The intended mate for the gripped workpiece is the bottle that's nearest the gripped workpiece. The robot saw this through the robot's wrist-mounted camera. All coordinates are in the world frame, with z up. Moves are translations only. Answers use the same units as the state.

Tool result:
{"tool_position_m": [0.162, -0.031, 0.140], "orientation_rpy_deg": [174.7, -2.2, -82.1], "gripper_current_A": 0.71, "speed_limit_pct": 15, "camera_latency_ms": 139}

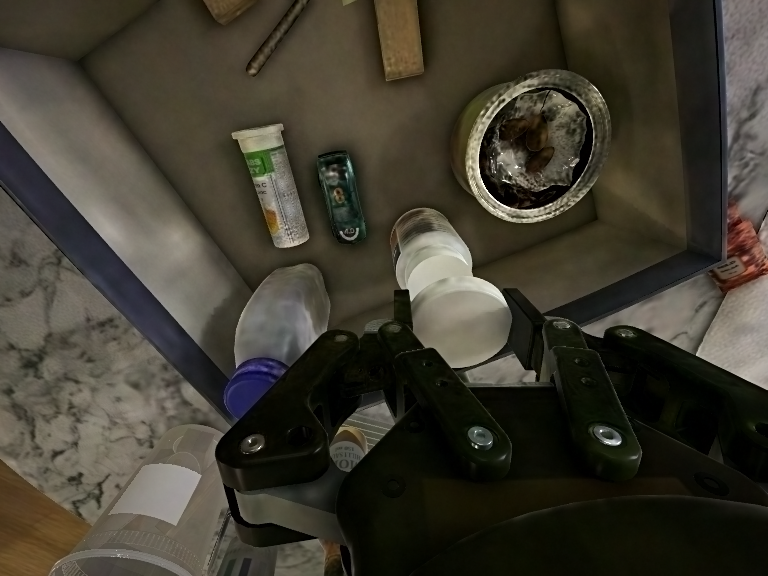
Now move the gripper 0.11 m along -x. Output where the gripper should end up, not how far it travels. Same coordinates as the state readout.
[0.052, -0.031, 0.140]
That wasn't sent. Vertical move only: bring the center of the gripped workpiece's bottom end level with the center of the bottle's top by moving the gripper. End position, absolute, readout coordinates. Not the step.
[0.162, -0.031, 0.089]
